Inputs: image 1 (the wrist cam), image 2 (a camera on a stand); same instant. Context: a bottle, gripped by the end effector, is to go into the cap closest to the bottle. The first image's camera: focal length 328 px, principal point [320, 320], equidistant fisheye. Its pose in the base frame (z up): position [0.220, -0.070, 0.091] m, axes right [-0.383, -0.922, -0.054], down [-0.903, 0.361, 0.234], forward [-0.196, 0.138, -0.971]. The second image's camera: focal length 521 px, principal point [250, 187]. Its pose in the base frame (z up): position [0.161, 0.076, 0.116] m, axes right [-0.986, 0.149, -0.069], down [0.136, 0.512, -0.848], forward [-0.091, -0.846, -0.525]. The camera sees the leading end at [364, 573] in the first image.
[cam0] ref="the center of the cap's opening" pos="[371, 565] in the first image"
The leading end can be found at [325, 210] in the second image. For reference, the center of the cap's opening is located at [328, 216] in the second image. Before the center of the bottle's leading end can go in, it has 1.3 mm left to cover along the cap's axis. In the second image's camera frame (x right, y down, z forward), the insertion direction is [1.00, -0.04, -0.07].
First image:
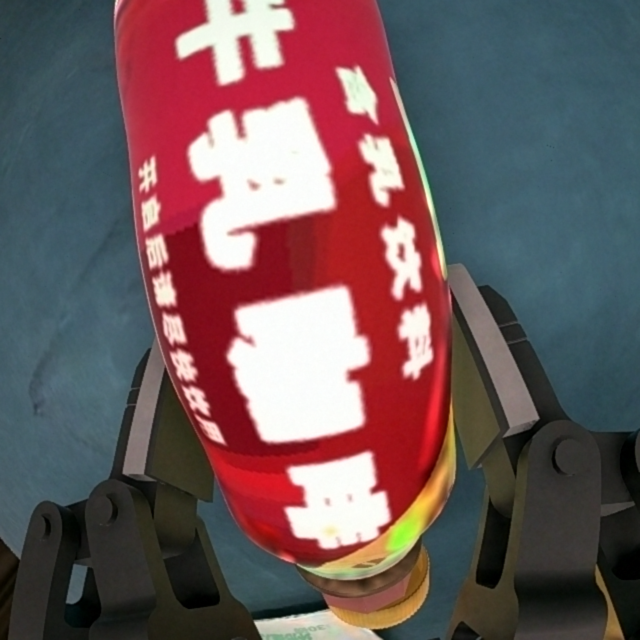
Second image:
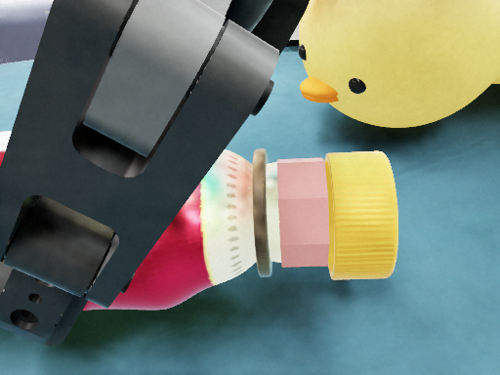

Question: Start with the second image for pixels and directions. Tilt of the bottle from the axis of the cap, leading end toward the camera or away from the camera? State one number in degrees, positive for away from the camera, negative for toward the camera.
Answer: -0.6

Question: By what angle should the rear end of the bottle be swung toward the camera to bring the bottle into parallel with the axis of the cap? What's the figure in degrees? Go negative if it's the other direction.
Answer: 0.6

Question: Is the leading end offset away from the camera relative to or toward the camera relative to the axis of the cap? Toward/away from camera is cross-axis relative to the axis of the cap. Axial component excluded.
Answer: toward

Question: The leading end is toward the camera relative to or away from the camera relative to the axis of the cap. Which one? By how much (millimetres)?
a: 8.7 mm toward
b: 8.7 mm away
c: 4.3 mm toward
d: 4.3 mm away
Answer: c
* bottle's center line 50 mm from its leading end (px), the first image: [336, 457]
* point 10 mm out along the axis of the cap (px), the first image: [368, 548]
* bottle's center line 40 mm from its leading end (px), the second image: [186, 215]
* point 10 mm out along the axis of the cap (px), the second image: [294, 217]
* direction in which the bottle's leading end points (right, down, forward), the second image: [1.00, -0.04, -0.08]
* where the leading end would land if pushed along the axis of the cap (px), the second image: [329, 210]
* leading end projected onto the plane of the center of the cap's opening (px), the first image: [364, 575]
